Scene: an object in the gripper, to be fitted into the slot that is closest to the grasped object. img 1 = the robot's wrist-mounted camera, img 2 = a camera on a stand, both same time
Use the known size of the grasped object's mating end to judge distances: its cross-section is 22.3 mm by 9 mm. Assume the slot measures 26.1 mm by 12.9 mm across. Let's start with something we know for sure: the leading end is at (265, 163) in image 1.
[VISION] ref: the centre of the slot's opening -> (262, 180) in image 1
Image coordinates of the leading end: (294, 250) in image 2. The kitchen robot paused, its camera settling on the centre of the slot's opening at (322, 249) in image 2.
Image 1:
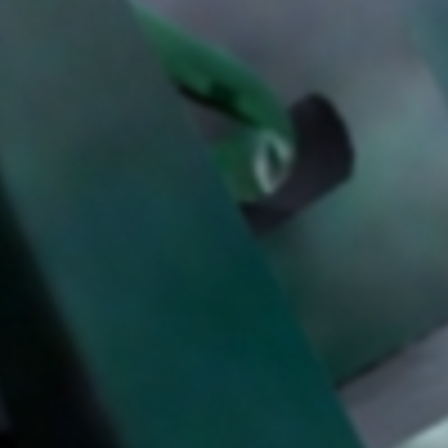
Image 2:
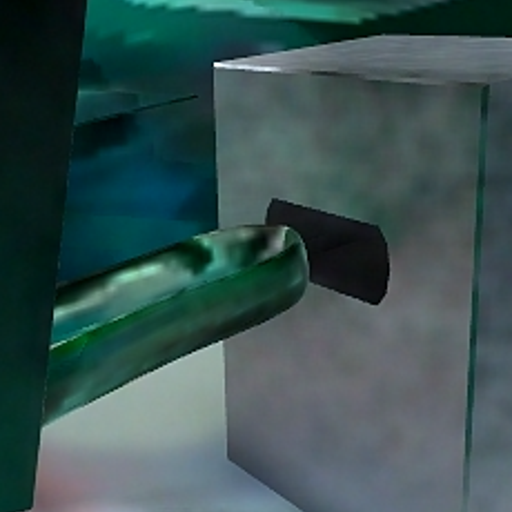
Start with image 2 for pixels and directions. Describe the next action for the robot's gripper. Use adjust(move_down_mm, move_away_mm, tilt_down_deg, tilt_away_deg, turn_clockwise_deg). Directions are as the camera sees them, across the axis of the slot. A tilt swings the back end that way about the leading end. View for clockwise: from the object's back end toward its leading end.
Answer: adjust(1.0, -2.6, -4, -3, 0)
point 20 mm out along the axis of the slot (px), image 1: (162, 153)
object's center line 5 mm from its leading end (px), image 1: (240, 153)
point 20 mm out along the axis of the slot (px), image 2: (224, 279)
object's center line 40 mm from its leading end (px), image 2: (83, 334)
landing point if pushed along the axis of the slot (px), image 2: (308, 246)
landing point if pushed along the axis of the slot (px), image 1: (279, 167)

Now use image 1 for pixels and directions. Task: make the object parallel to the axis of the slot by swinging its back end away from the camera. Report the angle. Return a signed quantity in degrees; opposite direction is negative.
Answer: -2.6

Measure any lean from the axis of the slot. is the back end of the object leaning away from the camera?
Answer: yes
